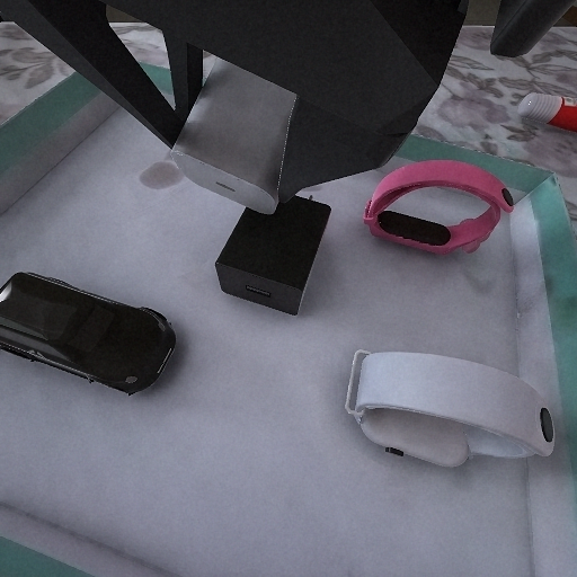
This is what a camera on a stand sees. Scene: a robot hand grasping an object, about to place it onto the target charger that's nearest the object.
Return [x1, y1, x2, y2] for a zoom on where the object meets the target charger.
[110, 20, 430, 340]
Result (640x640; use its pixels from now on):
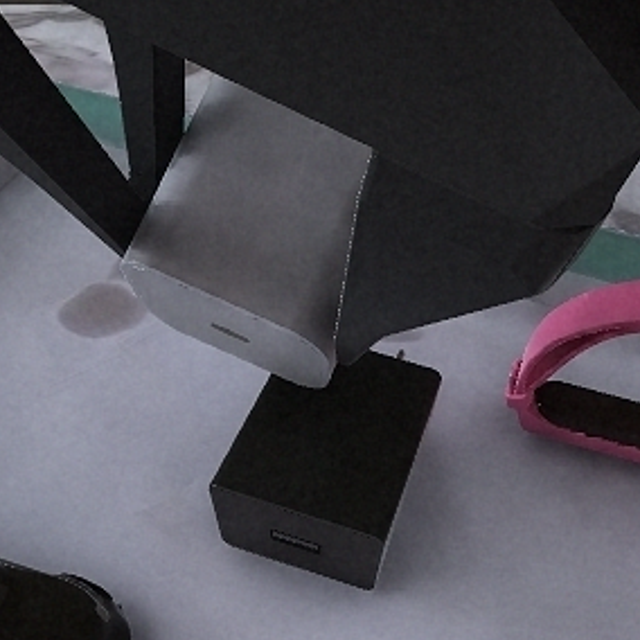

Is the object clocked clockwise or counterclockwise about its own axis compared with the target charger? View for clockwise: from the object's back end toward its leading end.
clockwise

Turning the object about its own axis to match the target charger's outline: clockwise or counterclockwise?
counterclockwise

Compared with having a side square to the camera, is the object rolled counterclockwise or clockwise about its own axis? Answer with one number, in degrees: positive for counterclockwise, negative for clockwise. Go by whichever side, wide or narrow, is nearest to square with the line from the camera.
-28.0

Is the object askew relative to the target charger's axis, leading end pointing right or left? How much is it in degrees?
left, 0.6°

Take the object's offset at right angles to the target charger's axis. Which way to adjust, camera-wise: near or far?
Near.

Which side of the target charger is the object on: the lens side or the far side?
the far side

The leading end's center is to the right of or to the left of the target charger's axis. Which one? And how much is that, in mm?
left, 13.3 mm

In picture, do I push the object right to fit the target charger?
Yes

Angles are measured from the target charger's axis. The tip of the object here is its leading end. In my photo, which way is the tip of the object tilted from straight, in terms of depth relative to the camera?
Away from the camera

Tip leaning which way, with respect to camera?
Away from the camera.
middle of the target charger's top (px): [333, 422]
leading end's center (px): [275, 276]
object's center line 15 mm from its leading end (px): [272, 239]
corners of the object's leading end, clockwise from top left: [241, 164], [380, 229], [309, 390], [164, 325]
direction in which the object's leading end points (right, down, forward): [-0.09, 0.07, 0.99]
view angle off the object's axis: 27.7°
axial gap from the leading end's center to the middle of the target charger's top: 17.0 mm
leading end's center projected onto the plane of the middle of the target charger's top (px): [278, 334]
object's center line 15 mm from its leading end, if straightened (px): [271, 213]
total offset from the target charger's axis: 31.2 mm
